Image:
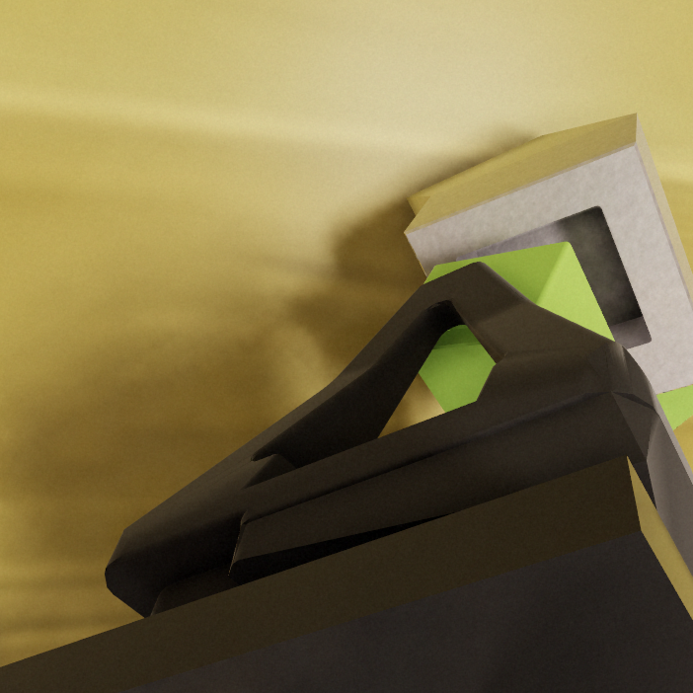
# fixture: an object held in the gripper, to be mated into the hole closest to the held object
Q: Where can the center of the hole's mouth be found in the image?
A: (554, 300)
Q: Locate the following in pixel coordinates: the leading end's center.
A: (529, 313)
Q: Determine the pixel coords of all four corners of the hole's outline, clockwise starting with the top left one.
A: (454, 258), (600, 204), (653, 341), (515, 382)
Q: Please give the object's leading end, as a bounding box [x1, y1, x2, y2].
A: [433, 239, 625, 372]
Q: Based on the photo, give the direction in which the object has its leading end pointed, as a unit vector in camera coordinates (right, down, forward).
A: [0.34, -0.70, 0.63]
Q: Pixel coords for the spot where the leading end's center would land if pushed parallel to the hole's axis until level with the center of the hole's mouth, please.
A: (535, 292)
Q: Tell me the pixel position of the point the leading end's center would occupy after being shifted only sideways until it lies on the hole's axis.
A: (549, 322)
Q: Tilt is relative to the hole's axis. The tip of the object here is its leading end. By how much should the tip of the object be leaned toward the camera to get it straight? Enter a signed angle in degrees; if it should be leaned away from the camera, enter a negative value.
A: -18°
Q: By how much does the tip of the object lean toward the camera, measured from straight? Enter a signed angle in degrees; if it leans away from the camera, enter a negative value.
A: 18°
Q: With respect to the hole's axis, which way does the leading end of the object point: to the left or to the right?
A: Right
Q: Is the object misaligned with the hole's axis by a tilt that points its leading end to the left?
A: No
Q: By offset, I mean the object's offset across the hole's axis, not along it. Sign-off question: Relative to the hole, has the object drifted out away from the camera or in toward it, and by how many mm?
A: In toward the camera, 1 mm
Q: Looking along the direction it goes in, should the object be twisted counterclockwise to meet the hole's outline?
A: Yes.
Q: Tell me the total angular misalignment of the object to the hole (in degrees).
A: 20
